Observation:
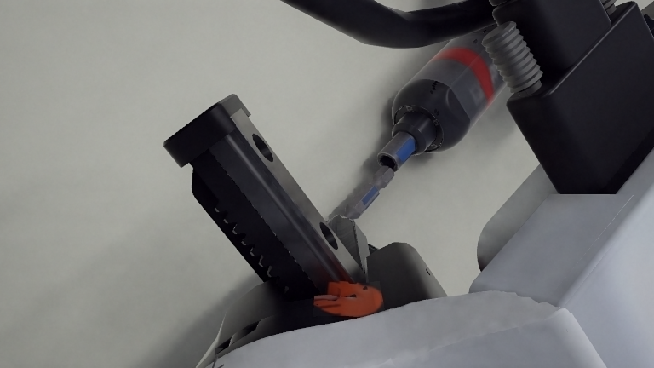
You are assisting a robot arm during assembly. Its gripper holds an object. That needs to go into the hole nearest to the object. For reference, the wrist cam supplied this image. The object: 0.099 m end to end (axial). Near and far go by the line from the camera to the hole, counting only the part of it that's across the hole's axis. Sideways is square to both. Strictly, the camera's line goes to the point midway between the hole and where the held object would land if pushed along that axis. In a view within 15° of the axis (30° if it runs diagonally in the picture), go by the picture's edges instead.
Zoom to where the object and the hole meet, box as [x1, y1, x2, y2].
[340, 140, 440, 240]
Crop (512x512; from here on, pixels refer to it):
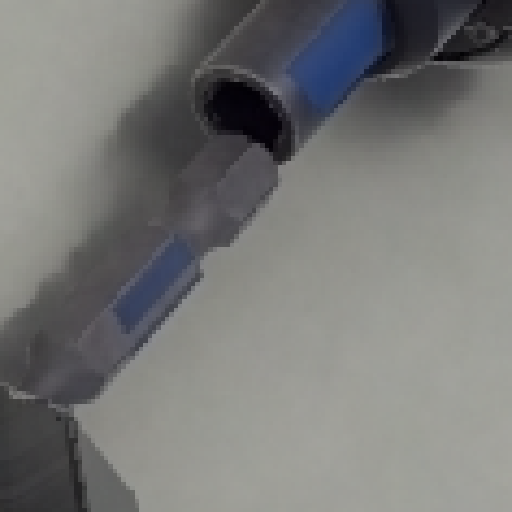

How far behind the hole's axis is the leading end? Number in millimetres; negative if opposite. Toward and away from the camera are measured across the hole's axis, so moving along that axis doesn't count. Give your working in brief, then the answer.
Leading end at (249, 160), hole at (242, 117)
Gap along the axis ≈ 1.5 mm
Pushed straight in, it lands at (259, 149)
Its miss has a component of 12.5 px away from the viewer
Scale that way ≈ 7.7 px/mm
Offset = 12.5 / 7.7 = 1.6 mm
=> +1.6

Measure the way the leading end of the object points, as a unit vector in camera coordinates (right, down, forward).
[0.60, -0.61, 0.52]

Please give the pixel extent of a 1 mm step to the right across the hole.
12.7

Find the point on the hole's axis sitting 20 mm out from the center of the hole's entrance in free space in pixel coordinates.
(99, 275)

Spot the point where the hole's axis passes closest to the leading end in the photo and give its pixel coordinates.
(232, 129)

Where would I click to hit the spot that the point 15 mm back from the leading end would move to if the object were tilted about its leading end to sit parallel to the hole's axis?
(143, 278)
